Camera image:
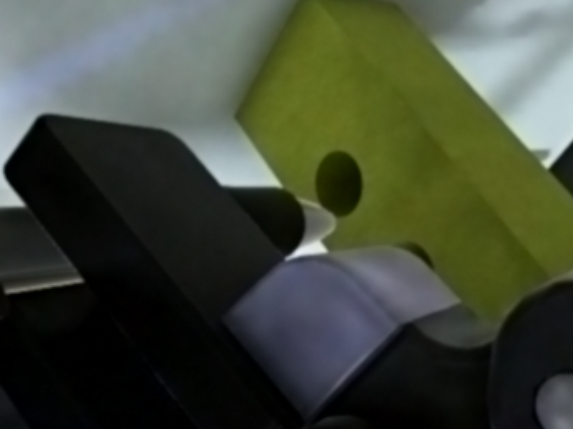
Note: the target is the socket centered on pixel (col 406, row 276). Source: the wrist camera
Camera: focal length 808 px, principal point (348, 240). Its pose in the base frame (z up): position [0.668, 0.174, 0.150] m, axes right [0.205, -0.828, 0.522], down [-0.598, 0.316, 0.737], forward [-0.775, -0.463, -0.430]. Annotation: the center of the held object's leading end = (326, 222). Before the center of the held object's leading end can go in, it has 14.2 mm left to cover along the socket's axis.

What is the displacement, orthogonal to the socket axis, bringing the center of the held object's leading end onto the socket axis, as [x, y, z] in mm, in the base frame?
[-3.0, 1.2, 11.3]
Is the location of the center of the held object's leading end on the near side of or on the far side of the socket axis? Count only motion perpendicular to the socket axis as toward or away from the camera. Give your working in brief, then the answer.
Leading end at (326, 222), socket at (406, 276)
Gap along the axis ≈ 14.2 mm
Pushed straight in, it lands at (382, 218)
Its miss has a component of 17.4 px to the far side
Scale that way ≈ 4.2 px/mm
Offset = 17.4 / 4.2 = 4.1 mm
Answer: far side
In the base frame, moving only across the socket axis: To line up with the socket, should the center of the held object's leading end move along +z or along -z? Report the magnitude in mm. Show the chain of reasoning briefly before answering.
Move toward the bottom of the picture ≈ 11.0 mm, along [-0.56, 0.22, 0.80]
Move to the far side ≈ -4.1 mm, along [-0.74, 0.30, -0.60]
z: 11.0 × 0.8 + -4.1 × -0.6 = 11.3 mm
Answer: +z, 11.3 mm
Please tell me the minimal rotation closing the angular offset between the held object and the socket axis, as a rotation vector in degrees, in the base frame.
[-11, 4, 15]
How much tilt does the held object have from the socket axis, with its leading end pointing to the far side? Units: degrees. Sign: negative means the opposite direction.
19
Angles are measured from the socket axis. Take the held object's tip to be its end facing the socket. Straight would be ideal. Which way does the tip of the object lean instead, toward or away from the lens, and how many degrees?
Away from the lens, 19°
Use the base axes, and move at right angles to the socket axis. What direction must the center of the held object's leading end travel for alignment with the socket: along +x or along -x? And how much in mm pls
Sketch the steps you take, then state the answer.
Move toward the bottom of the picture ≈ 11.0 mm, along [-0.56, 0.22, 0.80]
Move to the far side ≈ -4.1 mm, along [-0.74, 0.30, -0.60]
x: 11.0 × -0.56 + -4.1 × -0.74 = -3.1 mm
Answer: -x, 3.1 mm
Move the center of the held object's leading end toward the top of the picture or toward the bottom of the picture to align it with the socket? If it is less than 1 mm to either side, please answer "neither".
down
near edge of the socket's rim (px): (435, 274)
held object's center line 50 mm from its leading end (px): (129, 233)
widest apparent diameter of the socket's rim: 72 px
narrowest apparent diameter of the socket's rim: 55 px
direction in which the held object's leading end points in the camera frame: [0.42, -0.04, 0.91]
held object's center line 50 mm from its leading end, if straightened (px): (40, 245)
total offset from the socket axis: 11.7 mm
